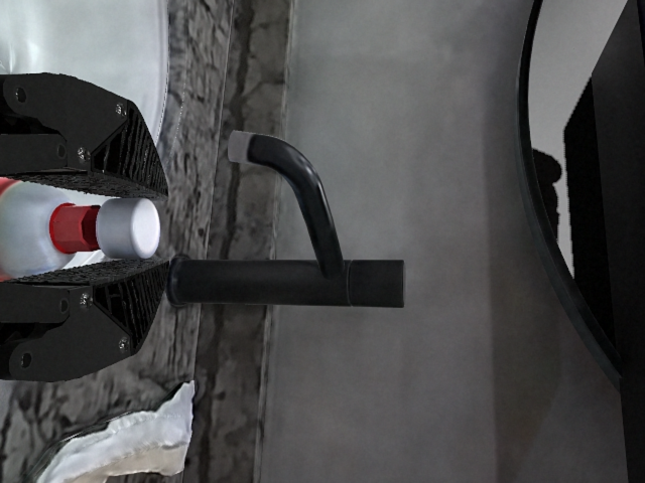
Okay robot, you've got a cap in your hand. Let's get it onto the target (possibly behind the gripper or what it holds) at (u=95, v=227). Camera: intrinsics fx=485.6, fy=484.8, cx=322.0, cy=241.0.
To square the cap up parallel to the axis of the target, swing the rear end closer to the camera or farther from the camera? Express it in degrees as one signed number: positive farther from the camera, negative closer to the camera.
-9

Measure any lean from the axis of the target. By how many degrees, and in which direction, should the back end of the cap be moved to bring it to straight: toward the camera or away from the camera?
9°, toward the camera

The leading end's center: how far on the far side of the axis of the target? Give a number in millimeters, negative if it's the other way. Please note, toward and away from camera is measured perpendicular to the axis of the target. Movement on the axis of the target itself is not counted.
3.7

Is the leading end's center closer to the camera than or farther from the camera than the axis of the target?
farther

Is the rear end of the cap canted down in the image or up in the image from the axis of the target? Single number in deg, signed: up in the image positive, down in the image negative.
-1

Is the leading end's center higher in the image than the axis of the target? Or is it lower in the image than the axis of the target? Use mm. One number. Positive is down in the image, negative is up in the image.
0.4

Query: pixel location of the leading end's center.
(111, 228)

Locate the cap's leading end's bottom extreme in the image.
(111, 259)

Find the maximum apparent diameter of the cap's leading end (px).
61 px

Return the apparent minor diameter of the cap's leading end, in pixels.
32 px

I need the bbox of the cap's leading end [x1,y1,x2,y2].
[94, 198, 126, 258]

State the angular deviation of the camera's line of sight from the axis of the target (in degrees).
51°

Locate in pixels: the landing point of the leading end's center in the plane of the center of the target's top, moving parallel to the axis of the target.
(102, 228)

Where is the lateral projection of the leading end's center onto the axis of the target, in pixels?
(104, 227)

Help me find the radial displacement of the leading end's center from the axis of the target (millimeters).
3.7 mm
